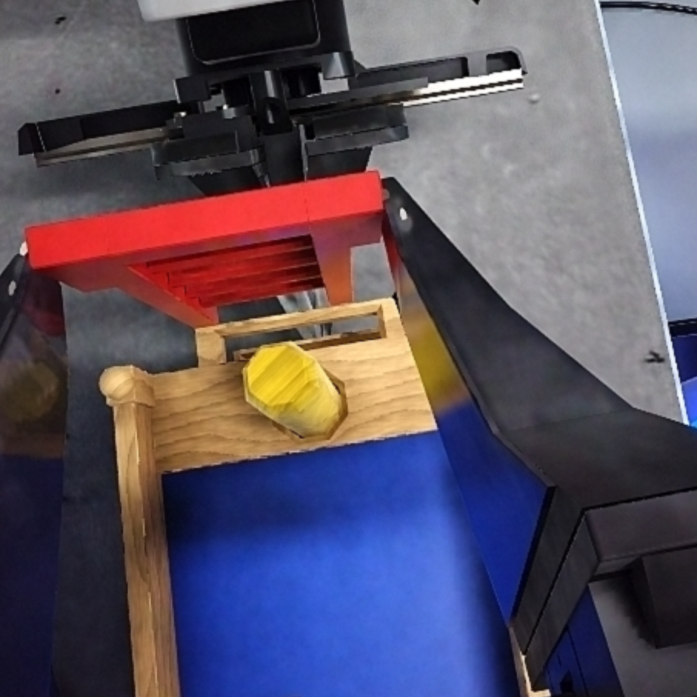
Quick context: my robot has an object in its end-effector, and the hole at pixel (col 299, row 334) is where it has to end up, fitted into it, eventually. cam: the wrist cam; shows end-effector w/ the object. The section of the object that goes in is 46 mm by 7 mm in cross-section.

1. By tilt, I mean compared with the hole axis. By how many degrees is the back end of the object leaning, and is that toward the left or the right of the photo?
4°, toward the right.
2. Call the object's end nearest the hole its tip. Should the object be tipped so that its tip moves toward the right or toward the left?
Its tip should move toward the right.
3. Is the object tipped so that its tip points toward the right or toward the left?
Its tip points toward the left.
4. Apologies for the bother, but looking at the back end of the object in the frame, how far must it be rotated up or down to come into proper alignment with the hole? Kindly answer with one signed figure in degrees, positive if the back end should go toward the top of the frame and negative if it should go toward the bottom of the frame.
+6°
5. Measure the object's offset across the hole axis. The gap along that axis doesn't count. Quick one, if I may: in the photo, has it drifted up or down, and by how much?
Up, 7.9 mm
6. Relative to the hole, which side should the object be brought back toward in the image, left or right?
Right
